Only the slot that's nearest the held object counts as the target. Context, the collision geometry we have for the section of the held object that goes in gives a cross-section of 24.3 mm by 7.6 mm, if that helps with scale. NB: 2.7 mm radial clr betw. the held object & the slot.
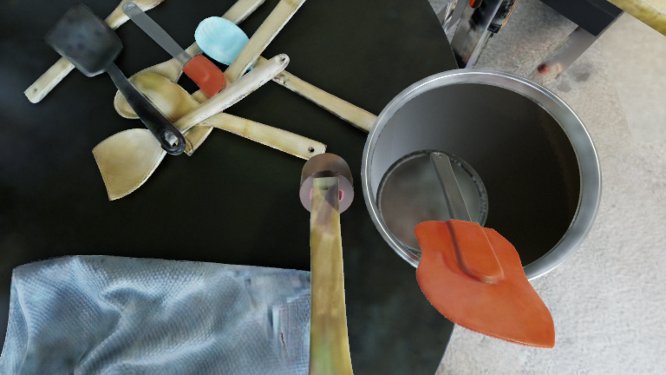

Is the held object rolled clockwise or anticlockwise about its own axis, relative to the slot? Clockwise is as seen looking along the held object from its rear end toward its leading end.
anticlockwise
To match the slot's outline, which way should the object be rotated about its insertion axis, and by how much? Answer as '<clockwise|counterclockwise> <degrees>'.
clockwise 10
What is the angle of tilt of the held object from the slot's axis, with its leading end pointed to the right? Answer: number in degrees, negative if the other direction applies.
0
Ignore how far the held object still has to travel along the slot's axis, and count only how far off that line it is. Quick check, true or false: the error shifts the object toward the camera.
True
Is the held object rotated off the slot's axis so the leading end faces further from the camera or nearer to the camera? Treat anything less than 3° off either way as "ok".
ok
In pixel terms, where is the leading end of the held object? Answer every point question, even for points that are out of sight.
(326, 179)
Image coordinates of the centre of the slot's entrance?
(326, 194)
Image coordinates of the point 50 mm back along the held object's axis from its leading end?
(326, 211)
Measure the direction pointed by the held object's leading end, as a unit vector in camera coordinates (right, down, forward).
[-0.03, -0.51, 0.86]
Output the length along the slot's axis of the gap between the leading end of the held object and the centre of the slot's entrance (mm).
5 mm
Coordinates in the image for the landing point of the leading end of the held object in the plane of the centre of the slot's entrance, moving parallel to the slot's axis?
(325, 176)
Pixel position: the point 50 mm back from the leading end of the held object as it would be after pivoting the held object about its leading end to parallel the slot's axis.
(327, 211)
